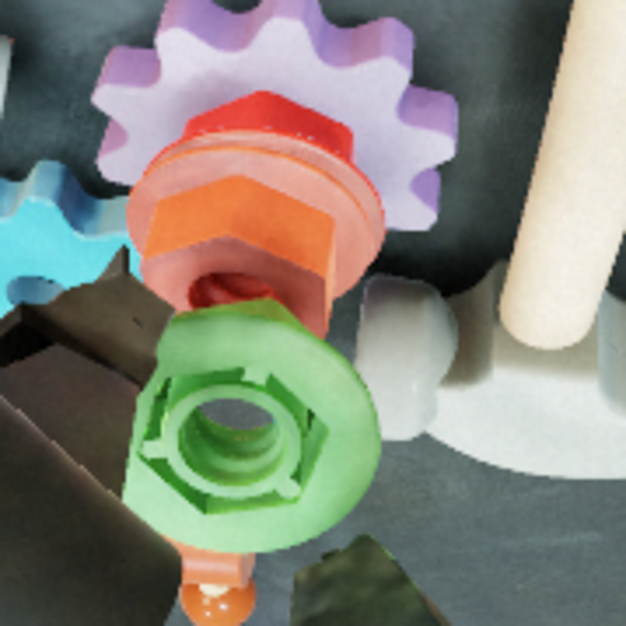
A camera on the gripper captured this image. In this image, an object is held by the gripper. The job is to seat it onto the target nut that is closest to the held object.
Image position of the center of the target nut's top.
(233, 303)
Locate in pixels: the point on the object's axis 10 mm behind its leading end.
(233, 432)
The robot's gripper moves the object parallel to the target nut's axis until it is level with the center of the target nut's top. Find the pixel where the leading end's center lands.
(255, 308)
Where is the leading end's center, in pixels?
(240, 387)
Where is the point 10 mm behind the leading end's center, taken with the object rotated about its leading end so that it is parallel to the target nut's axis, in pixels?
(227, 455)
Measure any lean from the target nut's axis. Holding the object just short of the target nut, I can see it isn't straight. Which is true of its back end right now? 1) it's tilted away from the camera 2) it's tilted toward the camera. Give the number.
2
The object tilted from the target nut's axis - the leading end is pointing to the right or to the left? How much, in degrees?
1 deg left
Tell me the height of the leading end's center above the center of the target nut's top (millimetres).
12.6
